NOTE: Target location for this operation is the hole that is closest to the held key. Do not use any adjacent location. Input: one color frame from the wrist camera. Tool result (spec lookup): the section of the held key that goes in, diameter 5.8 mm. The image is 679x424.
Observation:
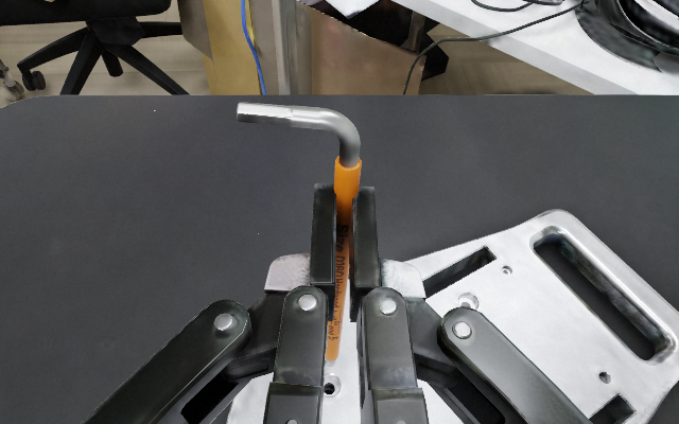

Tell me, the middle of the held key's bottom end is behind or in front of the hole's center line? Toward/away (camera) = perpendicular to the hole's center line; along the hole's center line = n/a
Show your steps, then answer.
Bottom at (330, 363), hole at (329, 385)
Gap along the axis ≈ 21.0 mm
Pushed straight in, it lands at (329, 375)
Its miss has a component of 9.2 px away from the viewer
Scale that way ≈ 1.85 px/mm
Offset = 9.2 / 1.85 = 5.0 mm
Answer: behind
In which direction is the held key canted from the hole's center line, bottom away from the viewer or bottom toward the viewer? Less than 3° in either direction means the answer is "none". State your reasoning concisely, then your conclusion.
If it were straight, the held key would be seen about 19° from end-on
It's seen about 24° from end-on
Its back end leans 24 - 19 = 5° away from the viewer, so its bottom points toward the viewer
Answer: toward
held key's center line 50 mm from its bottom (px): (334, 315)
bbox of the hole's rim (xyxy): [318, 374, 340, 396]
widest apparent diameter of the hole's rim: 22 px
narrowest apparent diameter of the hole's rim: 21 px
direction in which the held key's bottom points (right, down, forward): [-0.05, 0.66, 0.75]
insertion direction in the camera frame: [-0.04, 0.59, 0.80]
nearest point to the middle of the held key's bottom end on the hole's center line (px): (330, 373)
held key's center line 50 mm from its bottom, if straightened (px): (333, 324)
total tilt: 5°
